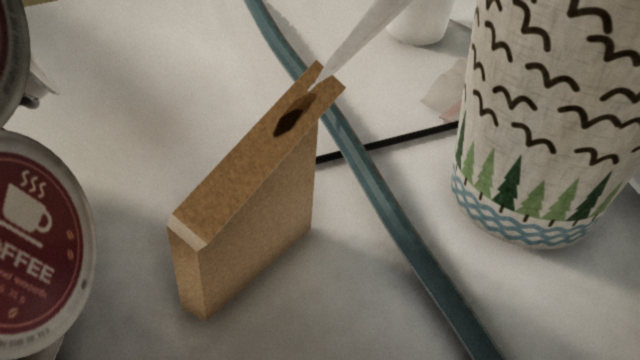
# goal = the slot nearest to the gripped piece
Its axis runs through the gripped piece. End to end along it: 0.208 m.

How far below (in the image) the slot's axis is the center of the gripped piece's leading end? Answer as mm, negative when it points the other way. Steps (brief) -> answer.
Leading end at [330, 67], slot at [294, 113]
Gap along the axis ≈ 24.6 mm
Pushed straight in, it lands at [300, 102]
Its miss has a component of 12.1 px toward the top of the picture
Scale that way ≈ 3.55 px/mm
Offset = 12.1 / 3.55 = 3.4 mm
Final answer: -3.4

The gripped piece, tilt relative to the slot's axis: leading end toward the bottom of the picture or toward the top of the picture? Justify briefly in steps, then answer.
Leading end at [330, 67]
30 mm back along its center line: [377, 15]
If it were straight, that would be at [386, 2]
The difference has a component of 14.3 px toward the bottom of the picture
At about 5.2 px/mm, that's 14.3 / 5.2 = 2.8 mm
Its tail end leans asin(2.8 / 30) = 5° that way, so its leading end points toward the top of the picture
Final answer: up
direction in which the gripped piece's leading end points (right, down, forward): [-0.26, 0.10, 0.96]
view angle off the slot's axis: 24 degrees
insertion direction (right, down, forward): [-0.31, 0.19, 0.93]
